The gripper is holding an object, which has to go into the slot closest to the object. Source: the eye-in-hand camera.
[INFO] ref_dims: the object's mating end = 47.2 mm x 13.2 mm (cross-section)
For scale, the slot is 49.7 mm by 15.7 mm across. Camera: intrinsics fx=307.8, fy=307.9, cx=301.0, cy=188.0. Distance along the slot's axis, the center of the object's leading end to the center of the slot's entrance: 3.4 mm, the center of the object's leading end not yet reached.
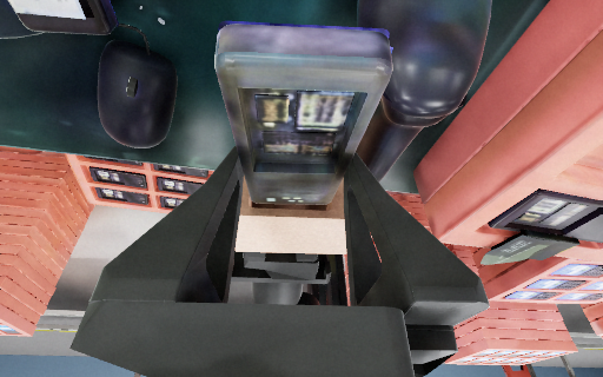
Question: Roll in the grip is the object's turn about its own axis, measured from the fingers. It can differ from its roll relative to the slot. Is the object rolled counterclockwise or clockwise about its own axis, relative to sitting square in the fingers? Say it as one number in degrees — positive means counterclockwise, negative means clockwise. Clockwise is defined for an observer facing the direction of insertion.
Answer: 1

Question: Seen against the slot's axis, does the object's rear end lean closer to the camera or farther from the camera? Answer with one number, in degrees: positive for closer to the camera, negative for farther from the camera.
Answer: 17

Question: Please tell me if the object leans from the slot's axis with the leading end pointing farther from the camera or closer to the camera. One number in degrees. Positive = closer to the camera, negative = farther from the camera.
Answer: -17

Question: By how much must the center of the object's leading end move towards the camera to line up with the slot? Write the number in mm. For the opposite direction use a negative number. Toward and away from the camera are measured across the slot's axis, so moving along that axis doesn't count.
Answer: 0.0

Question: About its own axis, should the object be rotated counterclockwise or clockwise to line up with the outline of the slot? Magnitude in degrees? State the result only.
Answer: clockwise, 1°

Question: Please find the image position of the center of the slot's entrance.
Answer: [290, 198]

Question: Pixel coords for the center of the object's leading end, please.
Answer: [291, 195]

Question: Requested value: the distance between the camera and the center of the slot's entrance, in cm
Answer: 18.5 cm

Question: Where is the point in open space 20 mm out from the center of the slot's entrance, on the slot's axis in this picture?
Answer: [293, 176]

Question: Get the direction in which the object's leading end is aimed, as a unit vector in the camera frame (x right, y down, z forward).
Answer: [-0.06, 0.36, 0.93]

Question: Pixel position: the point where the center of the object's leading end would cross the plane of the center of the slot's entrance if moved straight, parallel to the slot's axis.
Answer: [291, 198]

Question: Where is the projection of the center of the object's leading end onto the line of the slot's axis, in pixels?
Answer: [291, 195]
